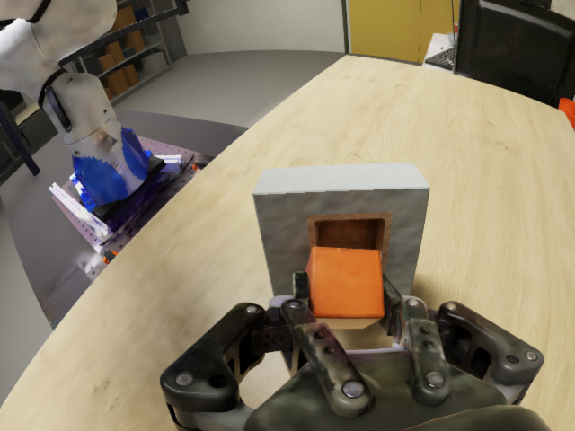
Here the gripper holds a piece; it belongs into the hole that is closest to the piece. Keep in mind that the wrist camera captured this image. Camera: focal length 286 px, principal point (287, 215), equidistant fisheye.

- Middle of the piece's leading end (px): (340, 260)
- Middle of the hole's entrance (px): (349, 247)
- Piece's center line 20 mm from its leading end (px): (340, 291)
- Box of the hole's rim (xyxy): [314, 218, 385, 273]
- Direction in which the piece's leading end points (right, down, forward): [0.06, -0.86, 0.50]
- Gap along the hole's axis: 11 mm
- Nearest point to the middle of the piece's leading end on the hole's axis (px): (350, 259)
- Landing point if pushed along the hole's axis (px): (339, 248)

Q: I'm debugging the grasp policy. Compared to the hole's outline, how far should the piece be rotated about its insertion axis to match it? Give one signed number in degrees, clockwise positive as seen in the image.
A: -11°

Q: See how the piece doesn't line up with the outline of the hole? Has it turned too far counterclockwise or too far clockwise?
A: clockwise

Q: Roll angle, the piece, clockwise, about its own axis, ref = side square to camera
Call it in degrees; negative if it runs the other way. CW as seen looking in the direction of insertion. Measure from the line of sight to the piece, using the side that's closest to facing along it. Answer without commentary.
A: 12

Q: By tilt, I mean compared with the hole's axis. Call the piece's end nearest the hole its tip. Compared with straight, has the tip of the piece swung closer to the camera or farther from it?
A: closer

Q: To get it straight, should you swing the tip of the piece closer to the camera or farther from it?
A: farther

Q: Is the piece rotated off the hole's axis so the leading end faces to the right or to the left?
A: Right
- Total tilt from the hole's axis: 28°
